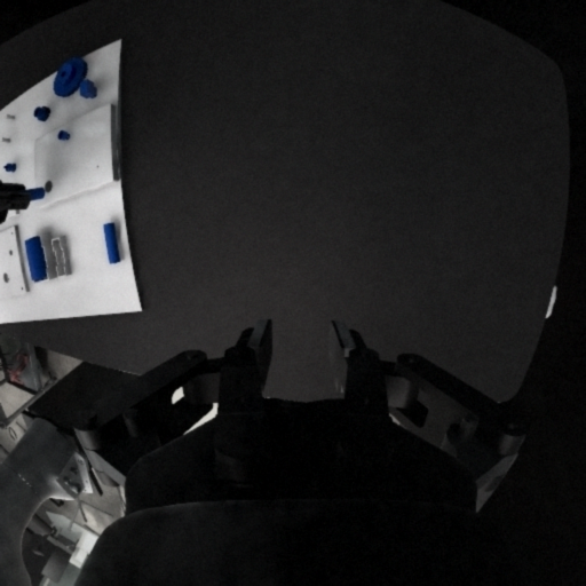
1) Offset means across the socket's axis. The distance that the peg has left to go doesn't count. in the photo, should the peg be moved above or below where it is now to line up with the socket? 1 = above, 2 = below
1

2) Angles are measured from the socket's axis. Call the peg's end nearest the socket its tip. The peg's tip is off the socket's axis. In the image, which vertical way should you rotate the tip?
Down

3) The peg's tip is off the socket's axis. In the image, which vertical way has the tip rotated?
Up
